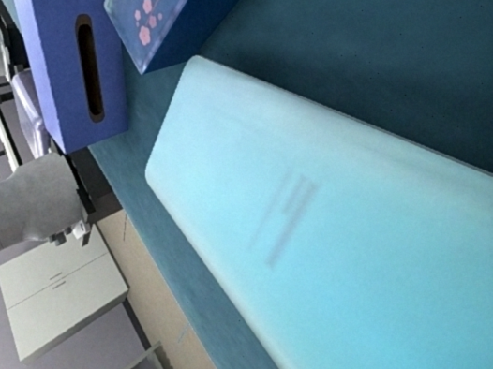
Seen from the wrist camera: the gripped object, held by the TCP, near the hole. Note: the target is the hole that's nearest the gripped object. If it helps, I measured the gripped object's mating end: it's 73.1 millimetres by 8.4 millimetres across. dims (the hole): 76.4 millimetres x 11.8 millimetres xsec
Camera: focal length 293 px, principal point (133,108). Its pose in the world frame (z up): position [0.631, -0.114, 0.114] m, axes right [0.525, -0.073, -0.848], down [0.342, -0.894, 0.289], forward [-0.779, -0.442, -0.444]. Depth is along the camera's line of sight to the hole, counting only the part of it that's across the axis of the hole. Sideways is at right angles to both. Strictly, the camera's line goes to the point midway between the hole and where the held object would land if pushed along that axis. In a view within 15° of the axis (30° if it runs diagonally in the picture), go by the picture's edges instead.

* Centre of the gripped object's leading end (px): (167,119)
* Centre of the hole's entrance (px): (90,73)
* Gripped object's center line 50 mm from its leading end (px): (230,171)
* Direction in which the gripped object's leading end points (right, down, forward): [-0.38, -0.37, 0.84]
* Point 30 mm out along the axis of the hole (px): (107,83)
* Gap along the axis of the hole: 101.6 mm
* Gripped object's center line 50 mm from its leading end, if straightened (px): (245,166)
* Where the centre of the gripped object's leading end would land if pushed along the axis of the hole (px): (89,72)

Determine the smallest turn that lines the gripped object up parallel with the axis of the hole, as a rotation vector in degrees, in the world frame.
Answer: [0, 9, -1]

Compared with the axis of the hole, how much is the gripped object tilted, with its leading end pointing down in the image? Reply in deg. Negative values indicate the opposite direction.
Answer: -6

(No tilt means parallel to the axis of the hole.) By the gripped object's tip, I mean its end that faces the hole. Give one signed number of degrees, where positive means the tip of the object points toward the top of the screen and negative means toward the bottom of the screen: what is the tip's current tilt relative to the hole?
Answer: 6

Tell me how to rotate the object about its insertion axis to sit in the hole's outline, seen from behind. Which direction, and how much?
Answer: Counterclockwise, 25 degrees

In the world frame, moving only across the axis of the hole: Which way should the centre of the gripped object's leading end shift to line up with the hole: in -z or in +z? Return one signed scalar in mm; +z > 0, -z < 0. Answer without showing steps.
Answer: -1.2

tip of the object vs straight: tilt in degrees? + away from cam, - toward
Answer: +7°

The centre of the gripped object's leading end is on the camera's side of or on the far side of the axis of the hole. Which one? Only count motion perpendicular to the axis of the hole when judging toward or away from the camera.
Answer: Camera's side
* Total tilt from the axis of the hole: 9 deg
